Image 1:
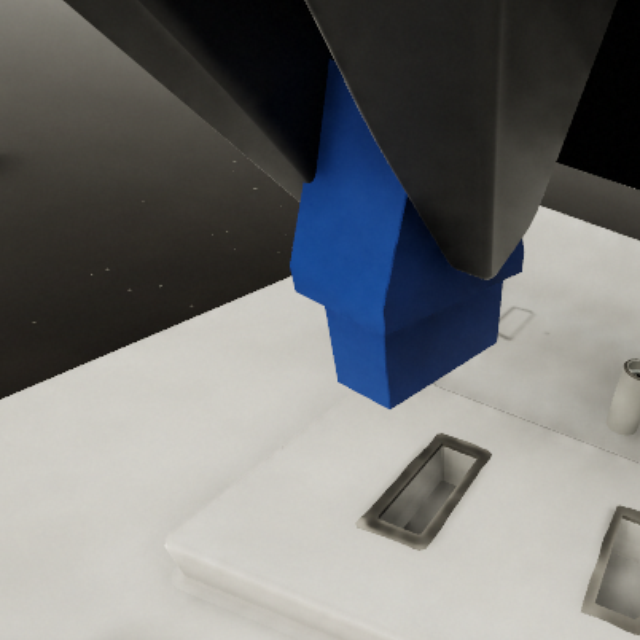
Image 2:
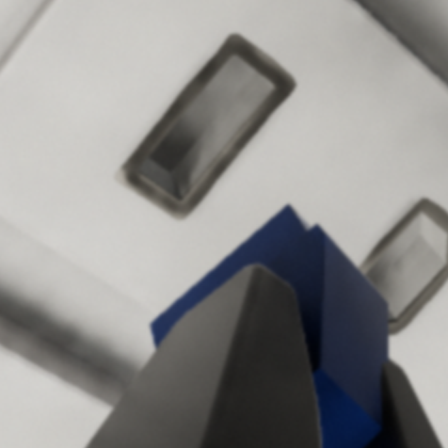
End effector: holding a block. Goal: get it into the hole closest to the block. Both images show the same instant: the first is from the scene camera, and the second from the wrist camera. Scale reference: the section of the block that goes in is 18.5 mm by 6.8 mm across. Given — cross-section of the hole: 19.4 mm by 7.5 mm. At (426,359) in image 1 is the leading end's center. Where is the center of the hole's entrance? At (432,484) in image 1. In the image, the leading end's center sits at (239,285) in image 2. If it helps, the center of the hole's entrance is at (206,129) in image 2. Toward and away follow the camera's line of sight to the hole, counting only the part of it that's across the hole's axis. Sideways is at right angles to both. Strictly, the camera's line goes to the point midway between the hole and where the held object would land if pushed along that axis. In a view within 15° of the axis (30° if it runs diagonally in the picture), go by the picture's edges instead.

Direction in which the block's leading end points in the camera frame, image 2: [-0.24, -0.50, 0.84]
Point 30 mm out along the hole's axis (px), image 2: (257,226)
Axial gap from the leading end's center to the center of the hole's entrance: 29.8 mm
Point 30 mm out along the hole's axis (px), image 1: (432,327)
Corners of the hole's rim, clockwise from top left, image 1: (442,442), (479,456), (420,536), (375,518)
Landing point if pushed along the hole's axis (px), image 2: (193,177)
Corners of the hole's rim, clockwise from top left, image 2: (233,52), (277,87), (181,202), (135,171)
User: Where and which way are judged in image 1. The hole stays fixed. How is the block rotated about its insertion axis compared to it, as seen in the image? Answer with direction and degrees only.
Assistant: clockwise 9.6 degrees
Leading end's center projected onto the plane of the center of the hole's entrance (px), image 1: (428,516)
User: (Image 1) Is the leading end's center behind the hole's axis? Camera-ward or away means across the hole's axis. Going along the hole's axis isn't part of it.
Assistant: No
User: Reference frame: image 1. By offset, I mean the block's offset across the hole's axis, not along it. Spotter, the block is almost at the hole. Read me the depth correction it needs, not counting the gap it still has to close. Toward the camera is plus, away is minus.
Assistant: -6.7 mm
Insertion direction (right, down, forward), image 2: [-0.24, -0.51, 0.83]
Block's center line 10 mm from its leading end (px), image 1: (425,276)
